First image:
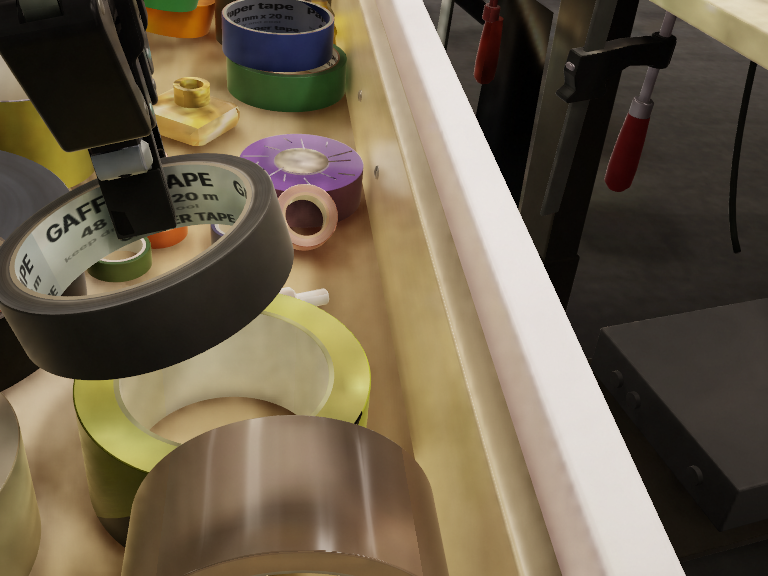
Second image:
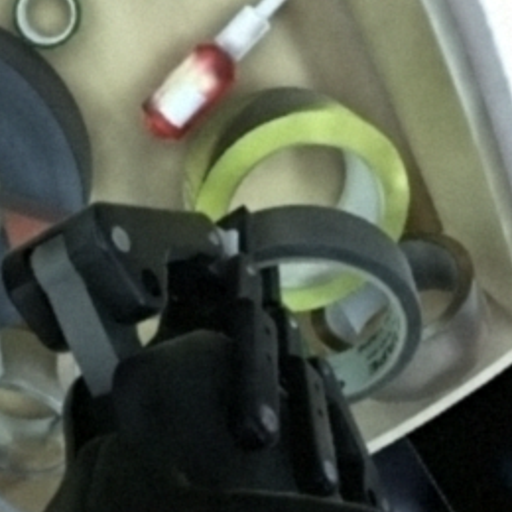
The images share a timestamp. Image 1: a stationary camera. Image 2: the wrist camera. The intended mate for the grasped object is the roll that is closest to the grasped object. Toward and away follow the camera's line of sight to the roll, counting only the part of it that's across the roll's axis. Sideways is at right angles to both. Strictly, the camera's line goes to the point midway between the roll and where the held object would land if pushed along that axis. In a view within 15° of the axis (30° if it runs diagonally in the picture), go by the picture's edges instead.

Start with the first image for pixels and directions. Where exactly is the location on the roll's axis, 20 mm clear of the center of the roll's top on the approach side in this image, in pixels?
(224, 329)

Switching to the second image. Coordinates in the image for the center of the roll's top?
(306, 219)

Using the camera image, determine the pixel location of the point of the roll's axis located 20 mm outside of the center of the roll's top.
(319, 239)

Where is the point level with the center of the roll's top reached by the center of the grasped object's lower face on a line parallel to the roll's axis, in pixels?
(274, 249)

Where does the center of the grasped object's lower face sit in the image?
(299, 299)

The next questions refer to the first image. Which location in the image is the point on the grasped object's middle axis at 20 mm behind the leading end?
(137, 236)

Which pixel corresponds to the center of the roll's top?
(226, 371)

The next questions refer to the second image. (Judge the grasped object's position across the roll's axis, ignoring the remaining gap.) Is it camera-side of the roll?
No.

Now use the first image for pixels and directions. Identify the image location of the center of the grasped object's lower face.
(160, 286)

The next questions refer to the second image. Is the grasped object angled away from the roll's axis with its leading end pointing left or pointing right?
Right

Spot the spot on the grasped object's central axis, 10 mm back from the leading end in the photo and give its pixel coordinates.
(299, 315)

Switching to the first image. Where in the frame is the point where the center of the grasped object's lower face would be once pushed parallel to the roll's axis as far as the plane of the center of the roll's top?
(169, 382)

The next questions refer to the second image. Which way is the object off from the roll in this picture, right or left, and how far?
Left, 20.1 mm

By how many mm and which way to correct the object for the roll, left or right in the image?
20.1 mm right

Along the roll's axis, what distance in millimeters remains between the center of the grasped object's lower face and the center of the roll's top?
43.5 mm

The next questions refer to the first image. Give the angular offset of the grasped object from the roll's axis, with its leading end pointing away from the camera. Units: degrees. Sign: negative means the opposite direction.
-4

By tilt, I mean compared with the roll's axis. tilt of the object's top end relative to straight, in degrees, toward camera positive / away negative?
-4°
